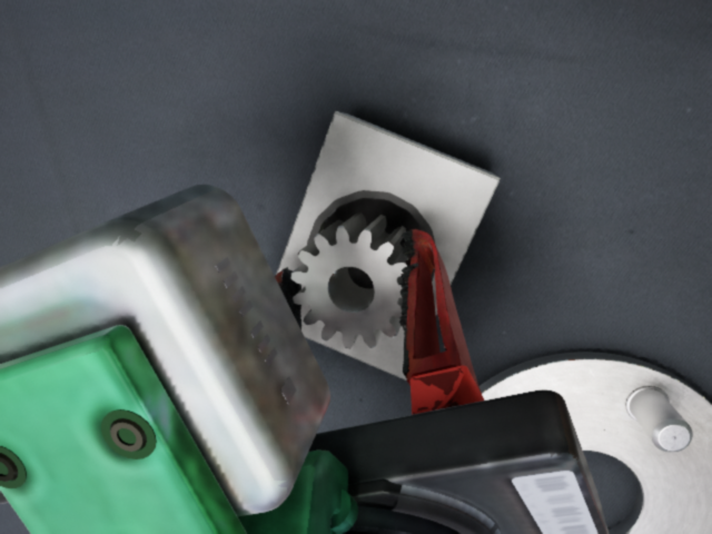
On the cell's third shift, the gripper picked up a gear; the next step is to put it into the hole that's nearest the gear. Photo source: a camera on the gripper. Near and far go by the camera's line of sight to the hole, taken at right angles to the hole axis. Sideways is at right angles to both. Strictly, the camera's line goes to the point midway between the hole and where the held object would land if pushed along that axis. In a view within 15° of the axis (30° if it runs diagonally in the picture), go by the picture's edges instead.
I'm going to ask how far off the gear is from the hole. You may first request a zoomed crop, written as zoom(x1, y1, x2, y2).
zoom(240, 130, 460, 350)
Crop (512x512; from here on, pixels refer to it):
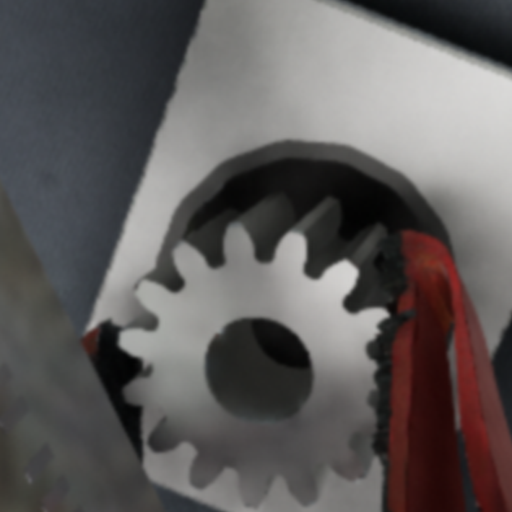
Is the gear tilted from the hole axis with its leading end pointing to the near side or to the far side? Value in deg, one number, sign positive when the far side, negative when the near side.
-4
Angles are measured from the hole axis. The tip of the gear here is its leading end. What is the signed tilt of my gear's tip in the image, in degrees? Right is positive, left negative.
5°
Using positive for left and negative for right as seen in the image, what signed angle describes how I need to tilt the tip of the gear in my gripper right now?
5°
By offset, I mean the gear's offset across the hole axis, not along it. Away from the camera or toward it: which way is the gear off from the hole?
away
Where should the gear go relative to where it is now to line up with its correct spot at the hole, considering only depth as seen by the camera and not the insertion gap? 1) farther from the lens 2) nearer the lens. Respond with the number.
2
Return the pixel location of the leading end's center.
(297, 322)
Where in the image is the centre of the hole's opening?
(304, 293)
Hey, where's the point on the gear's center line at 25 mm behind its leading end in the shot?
(258, 370)
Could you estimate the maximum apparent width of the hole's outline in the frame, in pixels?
271 px
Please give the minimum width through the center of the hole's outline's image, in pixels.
260 px
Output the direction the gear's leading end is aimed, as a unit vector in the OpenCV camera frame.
[0.24, -0.27, 0.93]
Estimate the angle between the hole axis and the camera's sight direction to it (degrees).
15 degrees
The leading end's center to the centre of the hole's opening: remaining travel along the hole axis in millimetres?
Unclear from nearly end-on: roughly 0 to 15 mm. A side view would help.
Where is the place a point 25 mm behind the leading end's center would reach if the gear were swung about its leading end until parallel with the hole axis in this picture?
(277, 367)
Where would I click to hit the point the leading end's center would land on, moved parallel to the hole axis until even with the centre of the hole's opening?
(301, 315)
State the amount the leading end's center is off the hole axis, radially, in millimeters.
3.9 mm
